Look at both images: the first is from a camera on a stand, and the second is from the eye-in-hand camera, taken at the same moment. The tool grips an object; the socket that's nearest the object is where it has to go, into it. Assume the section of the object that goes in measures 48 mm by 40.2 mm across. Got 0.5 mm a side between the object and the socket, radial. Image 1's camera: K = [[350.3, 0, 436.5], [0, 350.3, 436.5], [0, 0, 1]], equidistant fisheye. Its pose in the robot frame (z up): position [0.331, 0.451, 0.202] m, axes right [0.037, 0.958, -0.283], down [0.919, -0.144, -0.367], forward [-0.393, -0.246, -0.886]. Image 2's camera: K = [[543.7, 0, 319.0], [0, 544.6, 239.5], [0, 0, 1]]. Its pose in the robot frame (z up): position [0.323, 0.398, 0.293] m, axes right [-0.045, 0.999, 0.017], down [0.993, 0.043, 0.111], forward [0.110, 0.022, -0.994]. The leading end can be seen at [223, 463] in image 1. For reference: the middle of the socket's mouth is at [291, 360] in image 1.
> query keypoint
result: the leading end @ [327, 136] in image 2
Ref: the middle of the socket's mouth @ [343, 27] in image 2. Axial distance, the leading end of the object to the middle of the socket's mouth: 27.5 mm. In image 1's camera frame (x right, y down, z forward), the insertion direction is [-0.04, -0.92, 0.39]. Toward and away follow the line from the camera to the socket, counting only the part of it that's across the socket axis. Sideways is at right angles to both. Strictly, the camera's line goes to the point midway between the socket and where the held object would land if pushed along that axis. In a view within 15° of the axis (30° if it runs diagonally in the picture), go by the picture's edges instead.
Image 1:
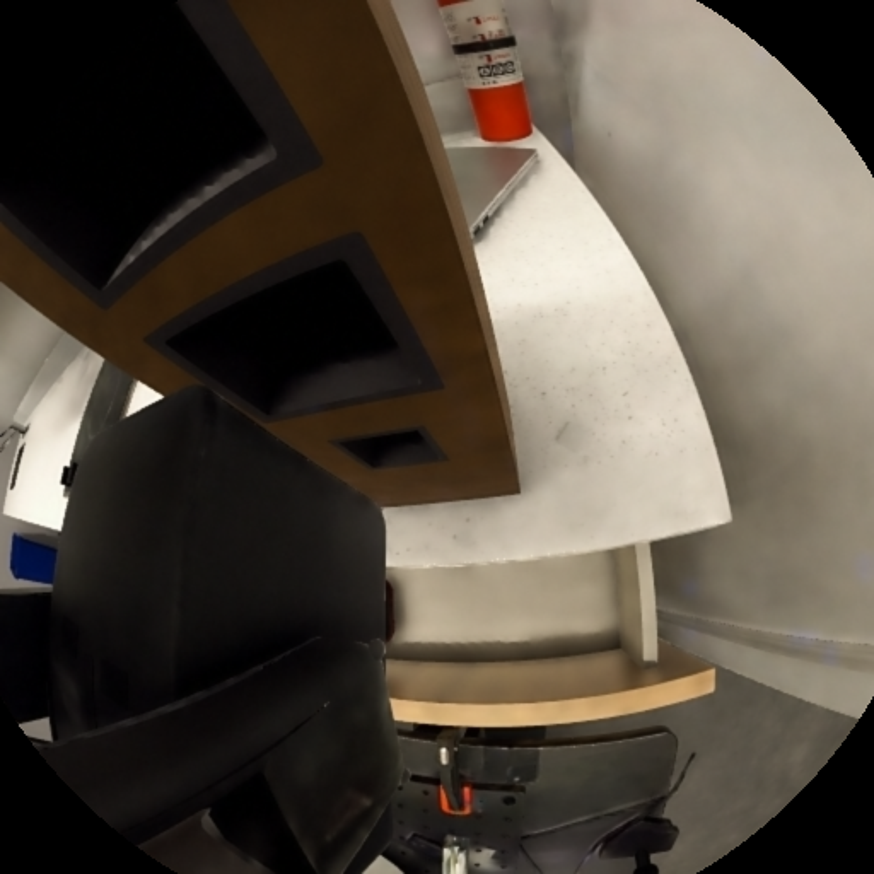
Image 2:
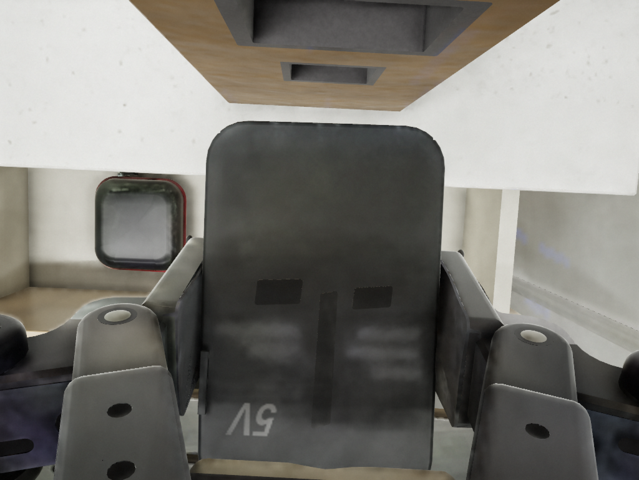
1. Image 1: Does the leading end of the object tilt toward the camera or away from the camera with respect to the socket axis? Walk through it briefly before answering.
If it were straight, the object would be seen about 74° from end-on
It's seen about 71° from end-on
Its back end leans 74 - 71 = 3° toward the camera, so its leading end points away from the camera
Answer: Away
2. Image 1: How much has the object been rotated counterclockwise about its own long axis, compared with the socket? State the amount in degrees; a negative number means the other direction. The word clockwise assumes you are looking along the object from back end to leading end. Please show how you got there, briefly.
Across its leading end, its midline runs from [132, 408] to [291, 499]
Matched to the socket, that would run from [134, 408] to [289, 499]
So it's rolled about 1° counterclockwise
Answer: +1
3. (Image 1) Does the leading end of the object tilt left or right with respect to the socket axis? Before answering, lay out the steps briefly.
Leading end at [223, 463]
30 mm back along its center line: [201, 637]
If it were straight, that would be at [211, 637]
The difference has a component of 9.8 px left
At about 5.89 px/mm, that's 9.8 / 5.89 = 1.7 mm
Its back end leans asin(1.7 / 30) = 3° that way, so its leading end points right
Answer: Right
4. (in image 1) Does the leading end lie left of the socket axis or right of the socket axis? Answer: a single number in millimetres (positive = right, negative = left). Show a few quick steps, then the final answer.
Leading end at [223, 463], socket at [291, 360]
Gap along the axis ≈ 27.5 mm
Pushed straight in, it lands at [252, 338]
Its miss has a component of 42.7 px left
Scale that way ≈ 4.42 px/mm
Offset = 42.7 / 4.42 = 9.7 mm
Answer: -9.7
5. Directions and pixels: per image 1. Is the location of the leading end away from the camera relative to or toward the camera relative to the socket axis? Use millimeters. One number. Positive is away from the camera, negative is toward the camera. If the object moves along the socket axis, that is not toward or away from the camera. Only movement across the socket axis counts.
-4.6
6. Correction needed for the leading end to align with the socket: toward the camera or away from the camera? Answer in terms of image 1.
Away
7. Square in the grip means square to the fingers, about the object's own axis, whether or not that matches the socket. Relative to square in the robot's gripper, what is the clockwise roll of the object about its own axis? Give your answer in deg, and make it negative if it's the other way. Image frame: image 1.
0
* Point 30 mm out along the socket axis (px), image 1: [271, 491]
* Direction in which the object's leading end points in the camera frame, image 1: [-0.02, -0.89, 0.46]
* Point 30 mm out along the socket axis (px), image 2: [337, 150]
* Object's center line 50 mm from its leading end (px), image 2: [318, 348]
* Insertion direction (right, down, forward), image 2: [0.04, -0.99, -0.11]
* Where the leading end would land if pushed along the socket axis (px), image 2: [332, 14]
